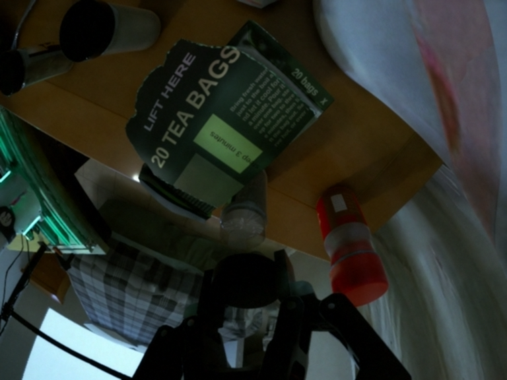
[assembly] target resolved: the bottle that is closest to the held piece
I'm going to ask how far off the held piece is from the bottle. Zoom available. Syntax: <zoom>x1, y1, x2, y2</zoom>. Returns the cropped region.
<zoom>150, 140, 320, 310</zoom>
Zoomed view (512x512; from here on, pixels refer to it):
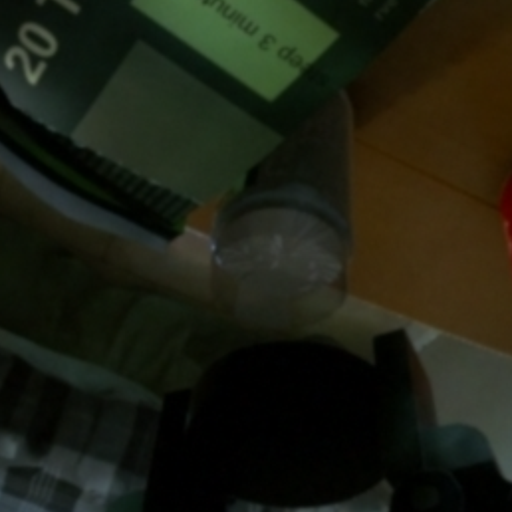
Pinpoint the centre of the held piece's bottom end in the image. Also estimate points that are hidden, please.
(293, 411)
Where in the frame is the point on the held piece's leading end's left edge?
(190, 403)
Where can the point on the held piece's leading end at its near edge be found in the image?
(300, 340)
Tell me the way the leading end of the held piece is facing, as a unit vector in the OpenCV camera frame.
[0.00, -0.47, 0.88]
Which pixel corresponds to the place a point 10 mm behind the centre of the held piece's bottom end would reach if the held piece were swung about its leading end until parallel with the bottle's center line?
(290, 451)
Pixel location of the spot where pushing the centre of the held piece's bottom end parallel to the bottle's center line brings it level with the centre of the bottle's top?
(305, 228)
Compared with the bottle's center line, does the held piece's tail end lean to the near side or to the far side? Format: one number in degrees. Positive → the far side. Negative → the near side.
-8.3
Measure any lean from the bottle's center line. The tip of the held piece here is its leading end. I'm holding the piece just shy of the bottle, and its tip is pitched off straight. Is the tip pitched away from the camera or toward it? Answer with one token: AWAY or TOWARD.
AWAY
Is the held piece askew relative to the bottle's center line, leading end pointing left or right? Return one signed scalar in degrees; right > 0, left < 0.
-1.5
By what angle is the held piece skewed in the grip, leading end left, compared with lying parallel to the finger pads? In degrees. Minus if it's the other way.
-0.4
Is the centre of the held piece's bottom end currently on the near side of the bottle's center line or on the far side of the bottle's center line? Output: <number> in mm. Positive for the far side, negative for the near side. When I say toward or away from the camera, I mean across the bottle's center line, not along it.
-11.8
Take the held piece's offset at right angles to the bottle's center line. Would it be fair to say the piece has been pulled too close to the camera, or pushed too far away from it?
pulled
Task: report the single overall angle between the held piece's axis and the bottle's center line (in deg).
8.5°
